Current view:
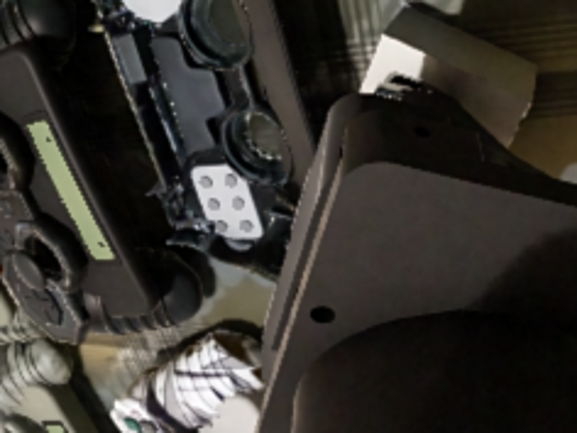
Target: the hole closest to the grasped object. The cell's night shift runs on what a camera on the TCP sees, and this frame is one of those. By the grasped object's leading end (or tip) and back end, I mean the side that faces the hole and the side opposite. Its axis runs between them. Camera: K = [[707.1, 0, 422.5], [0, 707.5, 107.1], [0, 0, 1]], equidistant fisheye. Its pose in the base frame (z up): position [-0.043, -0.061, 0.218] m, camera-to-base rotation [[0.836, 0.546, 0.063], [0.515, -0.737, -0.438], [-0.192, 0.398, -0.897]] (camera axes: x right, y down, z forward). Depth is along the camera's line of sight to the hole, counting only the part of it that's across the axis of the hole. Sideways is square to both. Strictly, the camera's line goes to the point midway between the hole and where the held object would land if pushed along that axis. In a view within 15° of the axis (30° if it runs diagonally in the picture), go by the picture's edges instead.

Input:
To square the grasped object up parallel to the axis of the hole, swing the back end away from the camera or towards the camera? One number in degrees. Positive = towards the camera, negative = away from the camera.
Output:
0.5

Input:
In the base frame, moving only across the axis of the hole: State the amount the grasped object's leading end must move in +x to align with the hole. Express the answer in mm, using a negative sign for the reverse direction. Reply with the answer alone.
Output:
3.6

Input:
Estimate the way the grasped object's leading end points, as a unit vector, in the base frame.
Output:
[0.00, 0.01, -1.00]

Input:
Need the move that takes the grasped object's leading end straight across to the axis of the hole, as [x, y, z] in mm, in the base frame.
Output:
[3.6, 0.8, 0.0]

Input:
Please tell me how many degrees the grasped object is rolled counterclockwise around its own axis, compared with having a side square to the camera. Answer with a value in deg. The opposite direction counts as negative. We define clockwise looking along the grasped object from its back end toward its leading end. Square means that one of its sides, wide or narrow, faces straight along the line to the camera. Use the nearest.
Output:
19.4

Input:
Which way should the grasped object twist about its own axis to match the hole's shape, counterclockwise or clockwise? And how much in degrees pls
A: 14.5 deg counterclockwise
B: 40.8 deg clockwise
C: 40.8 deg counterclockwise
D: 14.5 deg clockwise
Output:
D

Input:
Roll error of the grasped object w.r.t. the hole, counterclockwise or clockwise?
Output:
counterclockwise

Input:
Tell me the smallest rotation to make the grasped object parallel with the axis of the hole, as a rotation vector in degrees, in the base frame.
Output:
[0, 0, 0]

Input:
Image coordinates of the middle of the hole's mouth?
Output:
(417, 106)

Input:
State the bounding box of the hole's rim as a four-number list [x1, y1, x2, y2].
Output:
[375, 70, 460, 141]

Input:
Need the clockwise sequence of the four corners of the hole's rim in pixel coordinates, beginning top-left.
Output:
(392, 70), (460, 101), (441, 141), (375, 111)

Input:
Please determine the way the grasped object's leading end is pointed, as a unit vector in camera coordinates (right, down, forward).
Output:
[0.20, -0.40, 0.89]

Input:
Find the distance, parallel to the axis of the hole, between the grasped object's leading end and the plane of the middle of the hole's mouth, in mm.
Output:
0.4 mm

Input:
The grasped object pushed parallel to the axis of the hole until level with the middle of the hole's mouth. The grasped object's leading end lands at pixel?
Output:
(406, 102)
